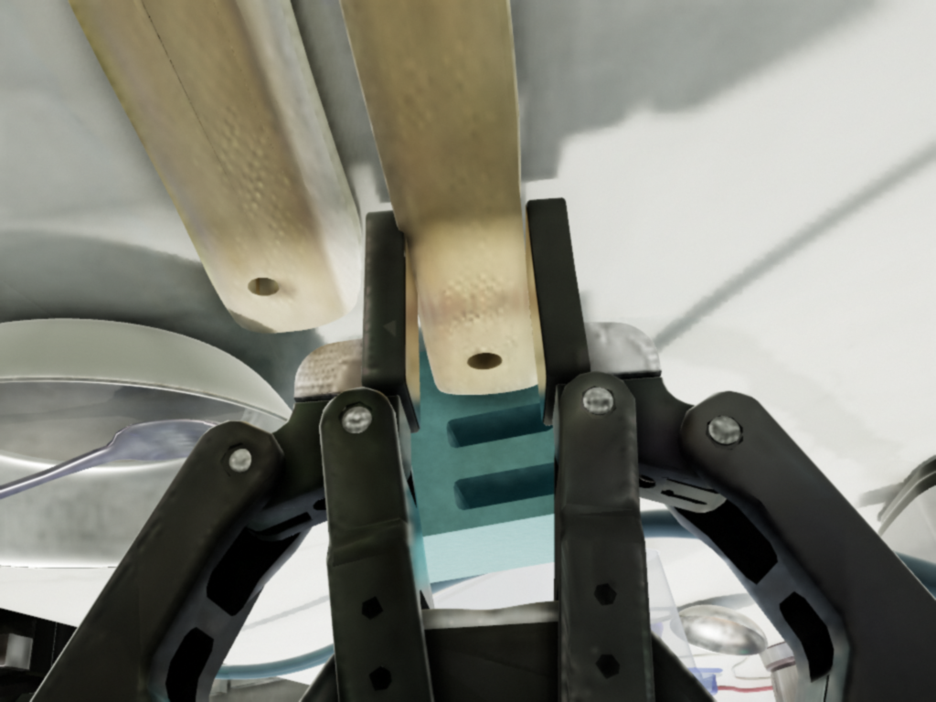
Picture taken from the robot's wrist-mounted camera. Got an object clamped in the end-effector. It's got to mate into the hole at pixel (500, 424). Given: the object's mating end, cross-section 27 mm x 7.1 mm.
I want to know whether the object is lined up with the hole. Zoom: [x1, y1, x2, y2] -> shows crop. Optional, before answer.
[350, 170, 710, 530]
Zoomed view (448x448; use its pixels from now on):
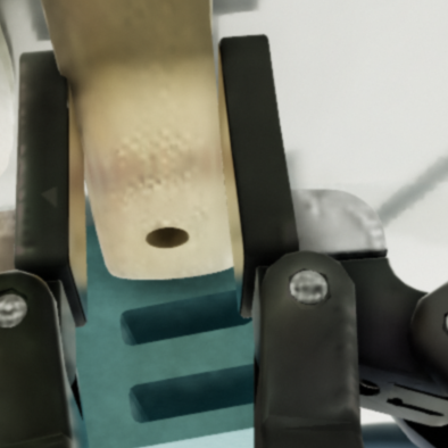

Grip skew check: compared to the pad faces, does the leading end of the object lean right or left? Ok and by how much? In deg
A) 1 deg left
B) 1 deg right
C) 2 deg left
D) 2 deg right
D

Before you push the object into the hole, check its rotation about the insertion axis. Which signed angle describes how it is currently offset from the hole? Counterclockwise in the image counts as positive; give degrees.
-4°

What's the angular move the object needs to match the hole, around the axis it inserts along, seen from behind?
4 degrees counterclockwise
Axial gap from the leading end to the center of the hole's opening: 8 mm
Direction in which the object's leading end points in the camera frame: [0.09, 0.48, 0.87]
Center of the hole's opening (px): [186, 317]
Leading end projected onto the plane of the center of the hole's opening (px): [181, 282]
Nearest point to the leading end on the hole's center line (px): [181, 302]
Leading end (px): [175, 266]

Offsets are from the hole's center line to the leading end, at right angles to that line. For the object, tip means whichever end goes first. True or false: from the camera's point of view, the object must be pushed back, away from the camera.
False

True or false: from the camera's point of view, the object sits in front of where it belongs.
False
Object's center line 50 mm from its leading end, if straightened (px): [127, 135]

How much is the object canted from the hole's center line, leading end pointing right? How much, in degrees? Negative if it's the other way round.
-5
